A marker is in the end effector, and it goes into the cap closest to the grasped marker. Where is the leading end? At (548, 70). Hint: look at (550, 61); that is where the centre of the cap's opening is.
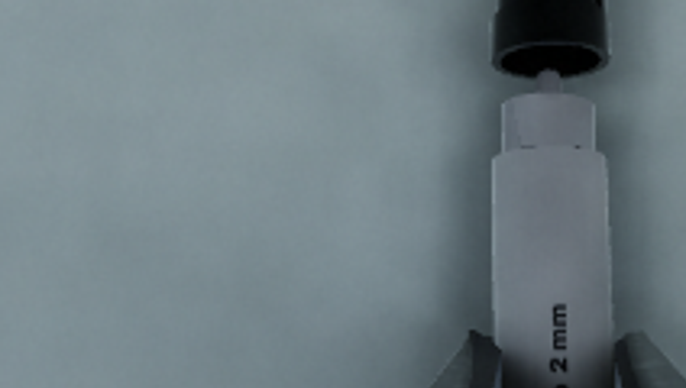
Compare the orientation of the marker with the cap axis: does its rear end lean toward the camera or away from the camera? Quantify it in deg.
0°
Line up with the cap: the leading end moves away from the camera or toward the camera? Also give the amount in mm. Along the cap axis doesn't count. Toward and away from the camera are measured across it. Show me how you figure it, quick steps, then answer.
Leading end at (548, 70), cap at (550, 61)
Gap along the axis ≈ 0.7 mm
Pushed straight in, it lands at (548, 65)
Its miss has a component of 3.7 px away from the camera
Scale that way ≈ 2.33 px/mm
Offset = 3.7 / 2.33 = 1.6 mm
Answer: toward, 1.6 mm
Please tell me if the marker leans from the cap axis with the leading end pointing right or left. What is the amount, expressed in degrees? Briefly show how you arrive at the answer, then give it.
Leading end at (548, 70)
30 mm back along its center line: (554, 285)
If it were straight, that would be at (554, 285)
The difference has a component of 0.0 px left
At about 7.57 px/mm, that's 0.0 / 7.57 = 0.0 mm
Its rear end leans asin(0.0 / 30) = 0° that way
Answer: 0°
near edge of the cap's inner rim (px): (550, 44)
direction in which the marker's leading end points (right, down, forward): [-0.02, -0.96, 0.29]
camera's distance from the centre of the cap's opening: 14.9 cm
